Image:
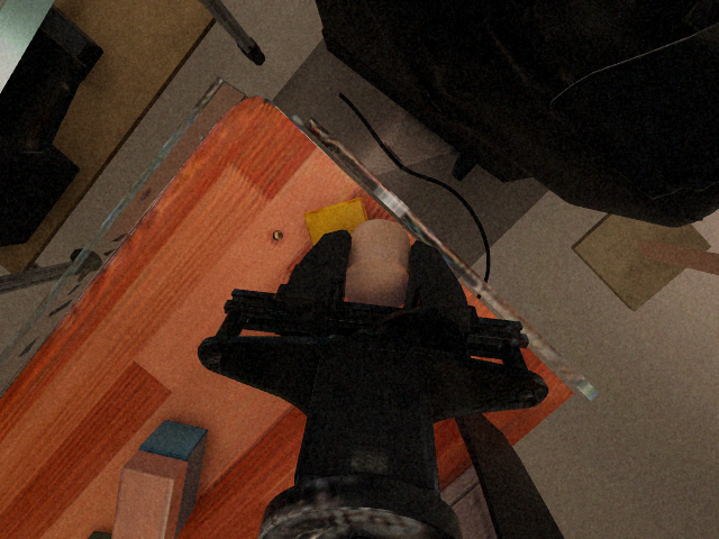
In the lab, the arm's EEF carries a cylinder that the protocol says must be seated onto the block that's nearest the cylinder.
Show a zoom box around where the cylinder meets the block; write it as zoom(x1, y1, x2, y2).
zoom(220, 110, 460, 350)
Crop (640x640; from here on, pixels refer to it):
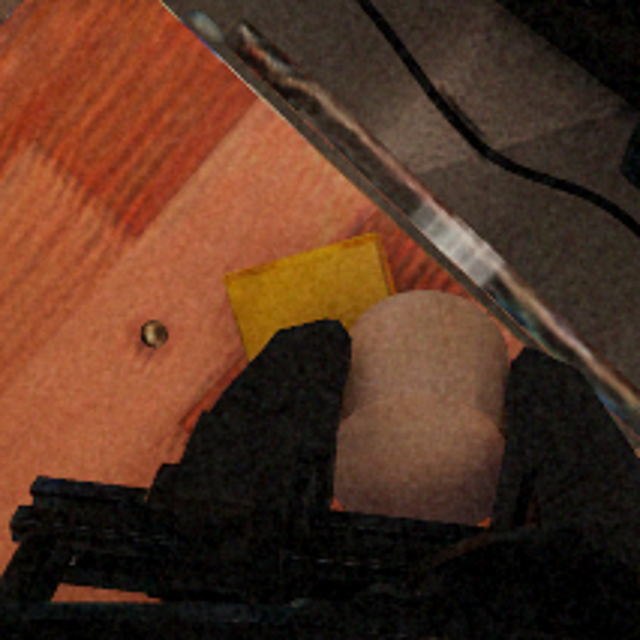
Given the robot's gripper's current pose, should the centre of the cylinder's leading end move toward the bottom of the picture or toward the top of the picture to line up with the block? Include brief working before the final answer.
Leading end at (425, 361), block at (318, 327)
Gap along the axis ≈ 8.8 mm
Pushed straight on, it lands at (424, 355)
Its miss has a component of 27.1 px toward the bottom of the picture
Scale that way ≈ 5.44 px/mm
Offset = 27.1 / 5.44 = 5.0 mm
=> up
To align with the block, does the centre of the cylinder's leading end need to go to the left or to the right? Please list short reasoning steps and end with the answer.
Leading end at (425, 361), block at (318, 327)
Gap along the axis ≈ 8.8 mm
Pushed straight on, it lands at (424, 355)
Its miss has a component of 106.5 px to the right
Scale that way ≈ 5.47 px/mm
Offset = 106.5 / 5.47 = 19.5 mm
=> left
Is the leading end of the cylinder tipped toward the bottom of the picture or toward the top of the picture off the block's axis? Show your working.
Leading end at (425, 361)
30 mm back along its center line: (418, 470)
If it were straight, that would be at (427, 387)
The difference has a component of 87.5 px toward the bottom of the picture
At about 6.61 px/mm, that's 87.5 / 6.61 = 13.2 mm
Its back end leans asin(13.2 / 30) = 26° that way, so its leading end points toward the top of the picture
=> up
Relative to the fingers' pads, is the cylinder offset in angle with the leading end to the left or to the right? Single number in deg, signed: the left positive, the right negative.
0
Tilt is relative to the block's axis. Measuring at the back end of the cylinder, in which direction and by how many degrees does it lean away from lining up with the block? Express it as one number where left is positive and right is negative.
+2°
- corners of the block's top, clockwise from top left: (219, 275), (375, 231), (415, 379), (263, 419)
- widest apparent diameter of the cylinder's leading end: 167 px
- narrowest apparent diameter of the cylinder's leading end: 138 px
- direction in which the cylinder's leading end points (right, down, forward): [0.08, -0.60, 0.80]
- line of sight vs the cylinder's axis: 33°
